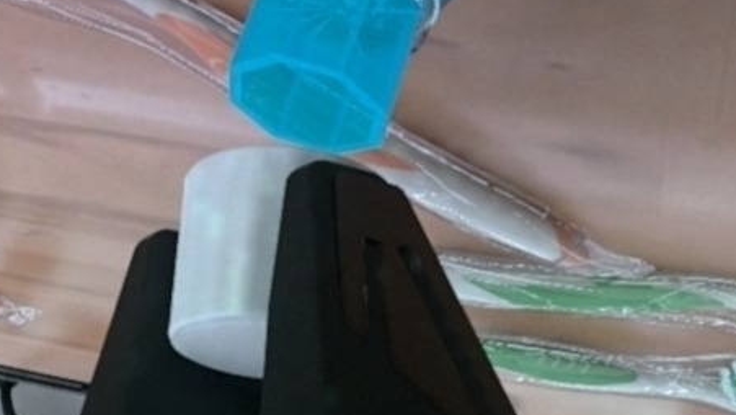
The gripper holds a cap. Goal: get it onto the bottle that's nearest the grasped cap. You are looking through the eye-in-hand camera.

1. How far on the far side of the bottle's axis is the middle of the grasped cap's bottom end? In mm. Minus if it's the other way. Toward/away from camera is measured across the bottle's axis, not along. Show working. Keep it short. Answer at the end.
Leading end at (292, 192), bottle at (305, 106)
Gap along the axis ≈ 5.2 mm
Pushed straight on, it lands at (306, 152)
Its miss has a component of 42.9 px farther from the camera
Scale that way ≈ 4.54 px/mm
Offset = 42.9 / 4.54 = 9.4 mm
So: 9.4

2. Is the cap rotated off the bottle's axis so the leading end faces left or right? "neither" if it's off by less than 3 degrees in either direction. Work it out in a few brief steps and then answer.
Leading end at (292, 192)
10 mm back along its center line: (283, 277)
If it were straight, that would be at (263, 272)
The difference has a component of 20.2 px right
At about 9.52 px/mm, that's 20.2 / 9.52 = 2.1 mm
Its back end leans asin(2.1 / 10) = 12° that way, so its leading end points left
So: left
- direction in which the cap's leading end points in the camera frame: [0.04, -0.92, 0.38]
